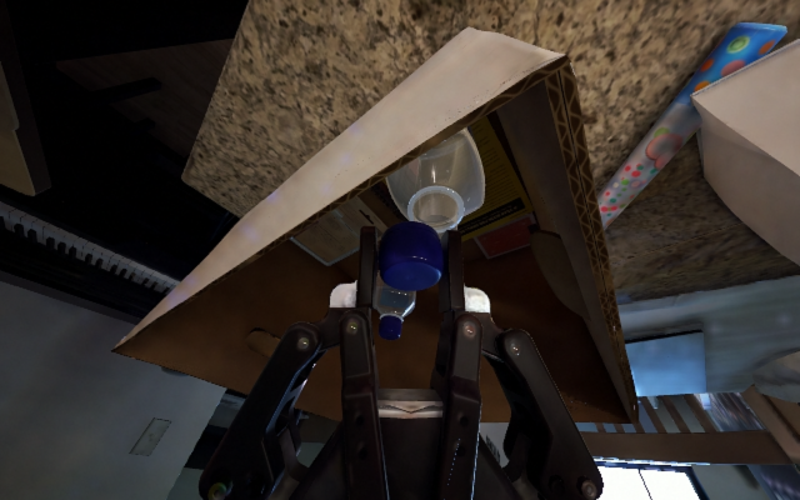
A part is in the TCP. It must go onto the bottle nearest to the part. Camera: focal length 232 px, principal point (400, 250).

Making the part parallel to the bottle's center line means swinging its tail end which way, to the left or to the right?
Left
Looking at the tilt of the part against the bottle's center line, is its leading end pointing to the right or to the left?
Left
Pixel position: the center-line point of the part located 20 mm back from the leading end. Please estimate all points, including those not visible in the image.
(411, 273)
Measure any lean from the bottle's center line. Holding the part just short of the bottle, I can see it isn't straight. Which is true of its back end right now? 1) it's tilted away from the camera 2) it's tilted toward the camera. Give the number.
1
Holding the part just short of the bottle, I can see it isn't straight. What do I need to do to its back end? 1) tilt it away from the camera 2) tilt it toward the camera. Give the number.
2
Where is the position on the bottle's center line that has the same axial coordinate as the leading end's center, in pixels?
(435, 242)
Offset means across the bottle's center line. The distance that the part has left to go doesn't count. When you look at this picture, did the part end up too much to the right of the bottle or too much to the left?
left
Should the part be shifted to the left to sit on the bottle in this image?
No
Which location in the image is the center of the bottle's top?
(435, 232)
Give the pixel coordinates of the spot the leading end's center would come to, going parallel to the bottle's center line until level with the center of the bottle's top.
(411, 231)
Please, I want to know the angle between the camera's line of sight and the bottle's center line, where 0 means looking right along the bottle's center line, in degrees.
41.1°
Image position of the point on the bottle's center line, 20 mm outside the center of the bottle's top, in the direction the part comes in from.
(435, 260)
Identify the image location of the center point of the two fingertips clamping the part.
(411, 233)
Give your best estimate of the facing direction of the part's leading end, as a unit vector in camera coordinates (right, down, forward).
[0.00, -0.78, 0.62]
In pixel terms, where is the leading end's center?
(410, 241)
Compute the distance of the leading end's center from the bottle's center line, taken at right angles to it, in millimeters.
13.0 mm
